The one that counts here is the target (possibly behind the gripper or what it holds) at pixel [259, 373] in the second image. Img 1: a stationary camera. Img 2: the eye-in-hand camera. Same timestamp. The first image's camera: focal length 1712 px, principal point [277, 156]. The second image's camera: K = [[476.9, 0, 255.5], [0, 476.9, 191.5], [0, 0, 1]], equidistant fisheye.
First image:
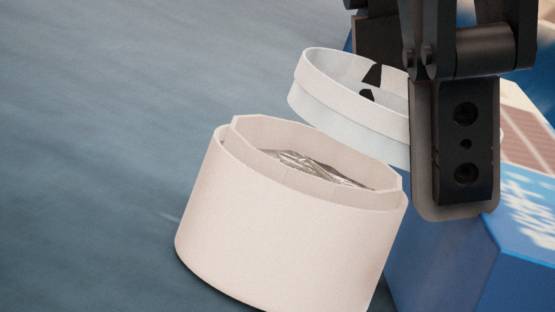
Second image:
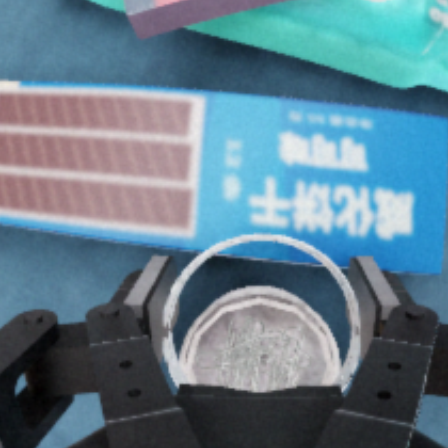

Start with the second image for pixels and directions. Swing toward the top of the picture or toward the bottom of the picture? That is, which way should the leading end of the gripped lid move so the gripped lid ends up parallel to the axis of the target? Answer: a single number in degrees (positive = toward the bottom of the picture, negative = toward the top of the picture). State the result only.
-2
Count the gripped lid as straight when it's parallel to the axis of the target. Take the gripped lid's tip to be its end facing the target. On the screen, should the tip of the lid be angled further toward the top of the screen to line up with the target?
Yes
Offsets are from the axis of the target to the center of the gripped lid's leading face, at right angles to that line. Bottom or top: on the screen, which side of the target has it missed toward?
top
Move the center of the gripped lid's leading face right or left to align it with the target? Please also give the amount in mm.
0.7 mm left
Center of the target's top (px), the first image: [317, 152]
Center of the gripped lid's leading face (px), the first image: [384, 136]
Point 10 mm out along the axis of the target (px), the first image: [330, 118]
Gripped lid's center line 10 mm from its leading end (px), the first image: [398, 103]
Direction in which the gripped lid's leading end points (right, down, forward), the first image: [-0.37, 0.89, 0.25]
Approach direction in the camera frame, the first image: [-0.34, 0.90, 0.26]
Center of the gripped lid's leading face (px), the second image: [261, 330]
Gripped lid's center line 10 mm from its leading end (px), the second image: [261, 333]
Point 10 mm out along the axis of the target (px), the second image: [259, 380]
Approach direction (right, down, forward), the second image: [0.00, 0.15, 0.99]
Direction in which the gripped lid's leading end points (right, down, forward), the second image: [0.01, 0.19, 0.98]
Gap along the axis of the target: 9.6 mm
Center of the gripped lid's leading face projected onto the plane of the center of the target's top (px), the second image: [261, 326]
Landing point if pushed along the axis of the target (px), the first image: [372, 168]
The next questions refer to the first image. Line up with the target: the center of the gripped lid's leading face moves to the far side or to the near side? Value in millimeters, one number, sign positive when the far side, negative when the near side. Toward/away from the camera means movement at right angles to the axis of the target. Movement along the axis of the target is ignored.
-4.6
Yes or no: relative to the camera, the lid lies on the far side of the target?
Yes
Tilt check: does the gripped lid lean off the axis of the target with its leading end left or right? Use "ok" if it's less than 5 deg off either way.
ok
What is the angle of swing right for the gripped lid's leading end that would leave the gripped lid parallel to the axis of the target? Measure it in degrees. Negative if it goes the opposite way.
2
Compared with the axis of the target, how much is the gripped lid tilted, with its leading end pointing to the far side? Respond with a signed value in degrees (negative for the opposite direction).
-1
